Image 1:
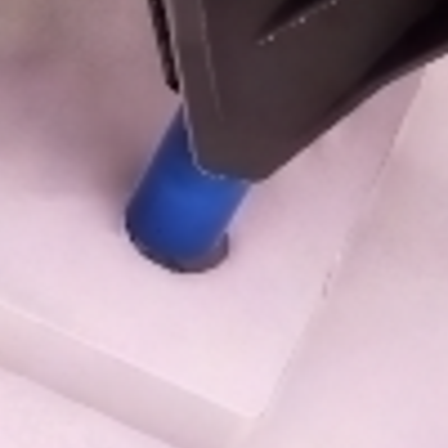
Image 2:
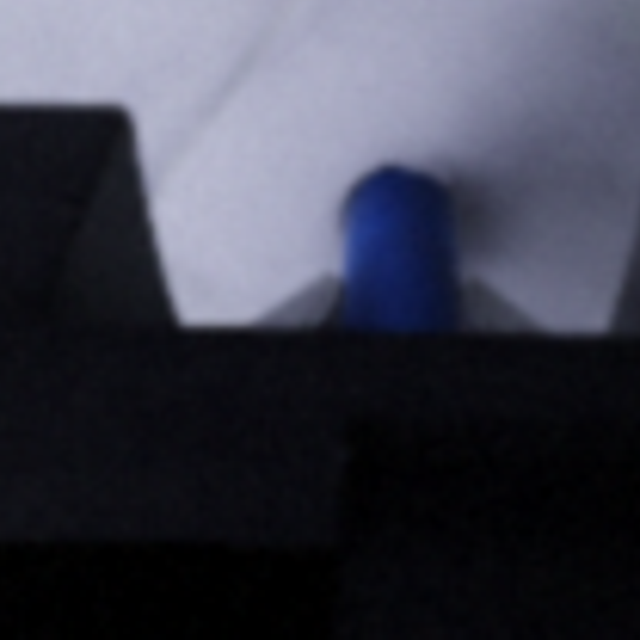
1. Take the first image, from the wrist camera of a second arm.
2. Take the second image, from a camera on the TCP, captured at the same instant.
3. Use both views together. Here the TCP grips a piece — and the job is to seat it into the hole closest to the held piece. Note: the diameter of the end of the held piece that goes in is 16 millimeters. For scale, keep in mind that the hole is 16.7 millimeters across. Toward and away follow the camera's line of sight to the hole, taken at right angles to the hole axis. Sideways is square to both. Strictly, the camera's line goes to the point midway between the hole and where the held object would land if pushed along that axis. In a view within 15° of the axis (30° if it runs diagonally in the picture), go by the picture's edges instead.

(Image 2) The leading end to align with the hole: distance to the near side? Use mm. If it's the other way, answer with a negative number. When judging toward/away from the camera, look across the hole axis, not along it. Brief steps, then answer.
Image 2: leading end at (402, 217), hole at (399, 220)
Image 1: leading end at (172, 224), hole at (178, 233)
Let g be the gap along the axis, d the offset away from image 2's camera, and s the offset to the right in image 2
s ≈ 0.4 mm
In image 2 it looks -0.4 mm out along the axis: 0.54 g + 0.84 d = -0.4
In image 1 it looks -1.6 mm across the axis (right is positive): 0.82 d - 0.57 s = -1.6
Solving: g = 1.9 mm, d = -1.7 mm
Answer: -1.7

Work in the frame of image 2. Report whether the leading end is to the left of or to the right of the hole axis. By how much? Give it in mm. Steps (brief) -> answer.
Leading end at (402, 217), hole at (399, 220)
Gap along the axis ≈ 1.8 mm
Pushed straight in, it lands at (402, 210)
Its miss has a component of 3.0 px right
Scale that way ≈ 6.79 px/mm
Offset = 3.0 / 6.79 = 0.4 mm
Answer: 0.4 mm right

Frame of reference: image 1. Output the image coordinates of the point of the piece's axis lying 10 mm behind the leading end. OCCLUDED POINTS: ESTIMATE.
(195, 182)

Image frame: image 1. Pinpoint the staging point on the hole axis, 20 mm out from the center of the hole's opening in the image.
(225, 150)

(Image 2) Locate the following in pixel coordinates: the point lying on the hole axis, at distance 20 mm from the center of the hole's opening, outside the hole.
(395, 313)

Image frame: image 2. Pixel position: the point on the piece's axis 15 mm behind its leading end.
(400, 286)

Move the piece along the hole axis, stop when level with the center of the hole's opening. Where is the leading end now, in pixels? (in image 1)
(167, 231)
